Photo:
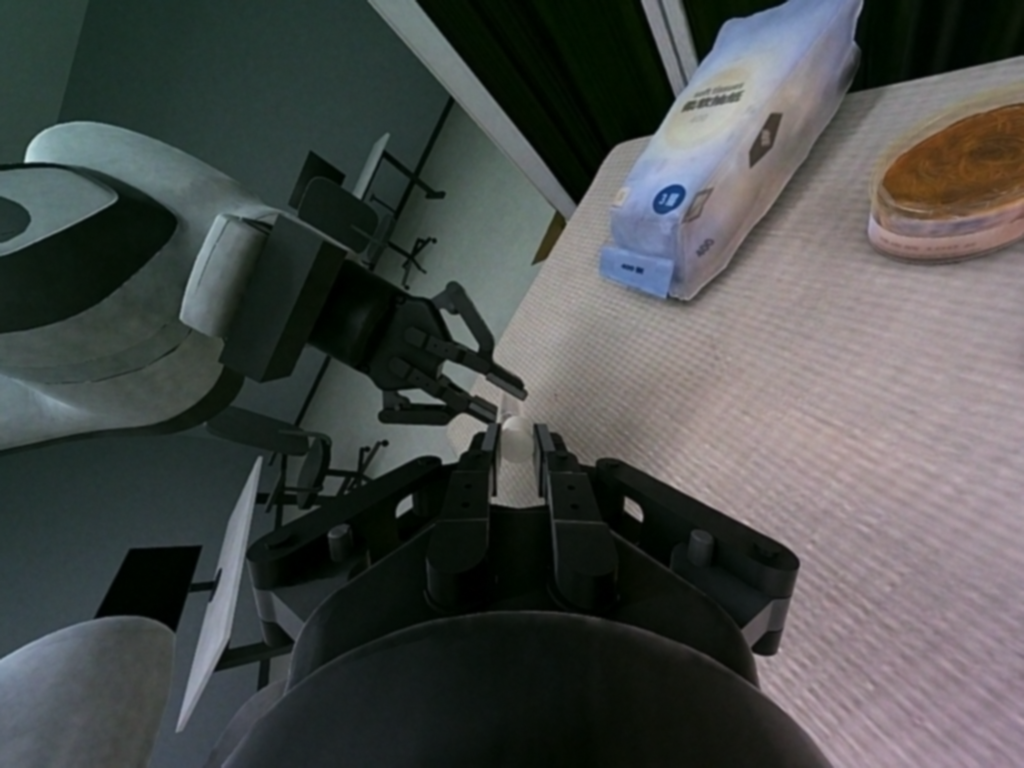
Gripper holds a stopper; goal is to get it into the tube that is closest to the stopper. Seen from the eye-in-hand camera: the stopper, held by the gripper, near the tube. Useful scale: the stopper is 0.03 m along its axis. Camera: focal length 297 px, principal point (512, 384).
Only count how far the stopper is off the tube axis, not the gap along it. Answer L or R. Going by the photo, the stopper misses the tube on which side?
R

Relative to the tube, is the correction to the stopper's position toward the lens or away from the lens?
Away from the lens

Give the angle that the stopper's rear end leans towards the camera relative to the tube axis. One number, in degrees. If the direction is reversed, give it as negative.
1

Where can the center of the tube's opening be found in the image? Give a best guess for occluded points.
(510, 425)

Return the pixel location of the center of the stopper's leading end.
(516, 428)

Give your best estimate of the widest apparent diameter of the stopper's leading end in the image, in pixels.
26 px

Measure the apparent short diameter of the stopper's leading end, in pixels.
25 px

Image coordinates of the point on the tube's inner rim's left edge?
(497, 426)

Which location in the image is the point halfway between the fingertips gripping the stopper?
(517, 445)

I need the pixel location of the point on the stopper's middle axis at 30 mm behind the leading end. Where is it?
(516, 446)

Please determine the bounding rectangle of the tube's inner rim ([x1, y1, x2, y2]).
[497, 413, 523, 438]

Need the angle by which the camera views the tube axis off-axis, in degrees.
19 deg

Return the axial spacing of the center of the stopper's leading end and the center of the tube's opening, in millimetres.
16.9 mm

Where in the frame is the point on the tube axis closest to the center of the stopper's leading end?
(510, 434)

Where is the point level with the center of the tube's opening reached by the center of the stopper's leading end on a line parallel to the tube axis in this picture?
(515, 419)
